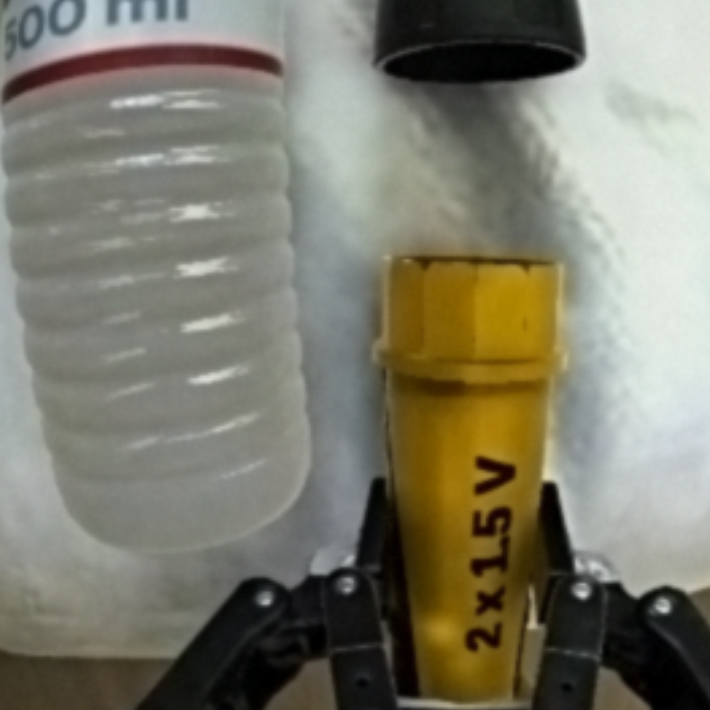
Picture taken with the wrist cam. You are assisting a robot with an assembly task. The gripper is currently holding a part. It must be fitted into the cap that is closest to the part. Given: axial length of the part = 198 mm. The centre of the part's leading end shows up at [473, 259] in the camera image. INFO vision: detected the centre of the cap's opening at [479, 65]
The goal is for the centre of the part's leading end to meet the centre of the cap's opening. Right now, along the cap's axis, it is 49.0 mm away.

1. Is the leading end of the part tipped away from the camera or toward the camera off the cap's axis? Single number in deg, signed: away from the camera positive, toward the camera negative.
4
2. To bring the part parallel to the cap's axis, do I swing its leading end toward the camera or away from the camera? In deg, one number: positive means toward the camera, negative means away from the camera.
4
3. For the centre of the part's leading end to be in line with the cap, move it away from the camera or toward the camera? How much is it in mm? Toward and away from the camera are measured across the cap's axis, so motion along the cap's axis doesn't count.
Hard to tell from this view: somewhere between 13.0 mm toward and 0.0 mm. A closer look or another angle would help.
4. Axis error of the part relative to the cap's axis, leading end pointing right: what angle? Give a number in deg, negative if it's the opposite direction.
4
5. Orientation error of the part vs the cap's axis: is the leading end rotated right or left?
right
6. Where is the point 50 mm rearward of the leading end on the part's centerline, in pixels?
[466, 447]
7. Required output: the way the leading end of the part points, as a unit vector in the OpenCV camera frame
[0.03, -0.98, -0.21]
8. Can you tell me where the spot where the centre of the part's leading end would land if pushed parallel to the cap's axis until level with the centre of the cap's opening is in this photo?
[465, 69]
